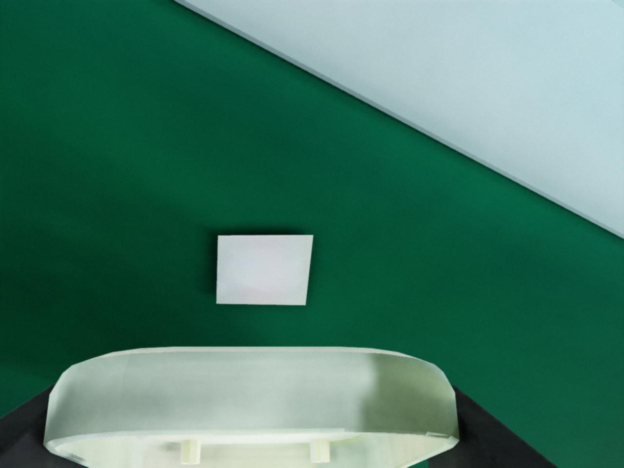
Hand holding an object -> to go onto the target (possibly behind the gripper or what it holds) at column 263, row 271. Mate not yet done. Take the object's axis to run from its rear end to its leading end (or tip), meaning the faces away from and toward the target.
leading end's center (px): (256,406)
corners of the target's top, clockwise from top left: (214,233), (313,236), (307,306), (216,304)
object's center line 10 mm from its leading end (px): (255,463)
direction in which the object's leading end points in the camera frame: [-0.02, -0.92, 0.39]
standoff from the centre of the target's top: 46.7 mm
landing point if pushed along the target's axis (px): (261,248)
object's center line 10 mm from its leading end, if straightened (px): (254,452)
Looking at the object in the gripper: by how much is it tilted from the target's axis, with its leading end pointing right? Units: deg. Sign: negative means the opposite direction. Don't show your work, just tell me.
-1.0
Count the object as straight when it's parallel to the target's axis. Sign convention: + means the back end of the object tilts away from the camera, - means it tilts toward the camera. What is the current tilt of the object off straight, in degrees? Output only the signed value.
+29.1
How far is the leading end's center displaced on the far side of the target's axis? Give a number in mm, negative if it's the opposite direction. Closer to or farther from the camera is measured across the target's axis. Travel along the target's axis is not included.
-7.3
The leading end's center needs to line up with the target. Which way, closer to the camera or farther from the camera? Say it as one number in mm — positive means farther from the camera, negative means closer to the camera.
7.3
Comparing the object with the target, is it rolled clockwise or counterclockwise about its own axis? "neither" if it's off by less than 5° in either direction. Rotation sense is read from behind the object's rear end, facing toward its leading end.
neither
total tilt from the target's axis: 29.1°
